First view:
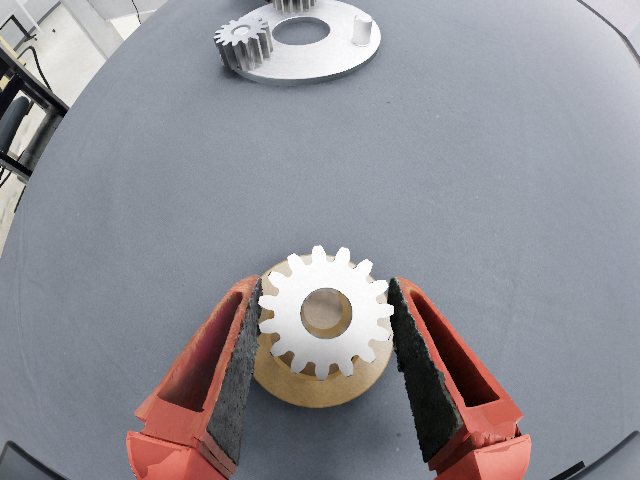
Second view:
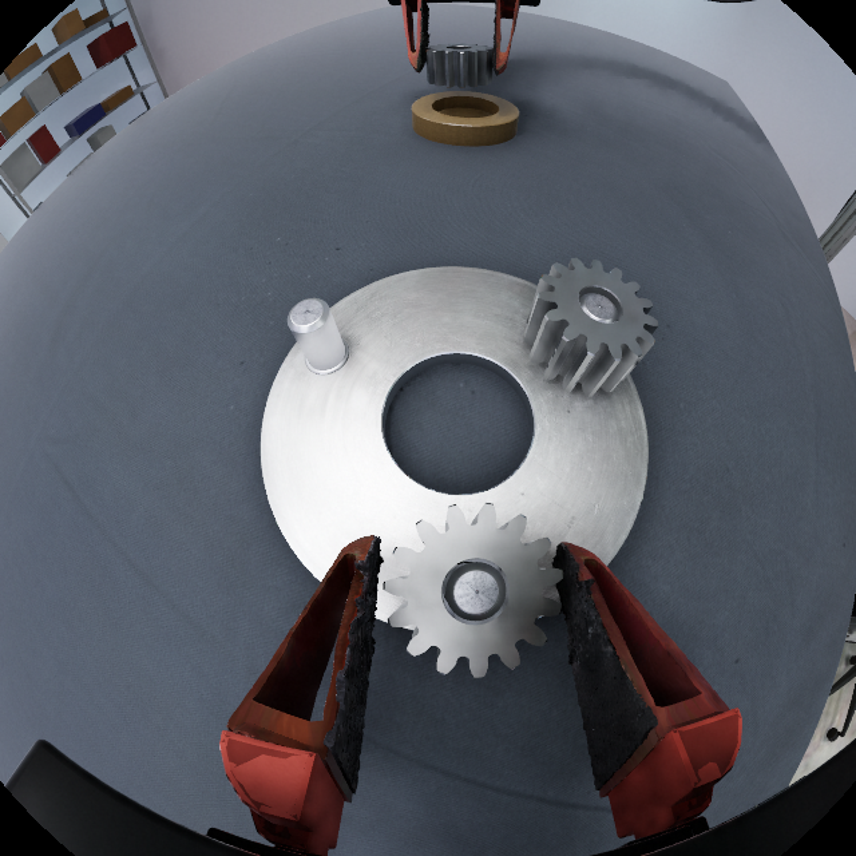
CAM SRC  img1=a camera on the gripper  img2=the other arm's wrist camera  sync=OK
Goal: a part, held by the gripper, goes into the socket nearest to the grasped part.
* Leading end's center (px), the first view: [323, 309]
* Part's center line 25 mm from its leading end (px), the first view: [326, 313]
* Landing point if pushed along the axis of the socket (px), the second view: [459, 110]
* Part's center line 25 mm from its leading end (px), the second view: [459, 47]
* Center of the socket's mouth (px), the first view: [315, 332]
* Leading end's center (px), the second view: [460, 80]
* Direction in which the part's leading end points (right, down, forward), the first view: [-0.03, 0.20, 0.98]
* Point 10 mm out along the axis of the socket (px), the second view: [465, 94]

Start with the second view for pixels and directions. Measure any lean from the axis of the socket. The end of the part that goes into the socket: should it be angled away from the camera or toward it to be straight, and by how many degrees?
Away from the camera, 3°

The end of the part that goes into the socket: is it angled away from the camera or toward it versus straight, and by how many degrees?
Toward the camera, 3°
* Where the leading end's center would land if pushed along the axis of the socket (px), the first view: [323, 310]

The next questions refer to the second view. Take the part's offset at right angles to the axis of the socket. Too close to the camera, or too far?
Too close.
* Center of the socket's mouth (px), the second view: [465, 106]
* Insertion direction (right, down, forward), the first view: [0.02, 0.25, 0.97]
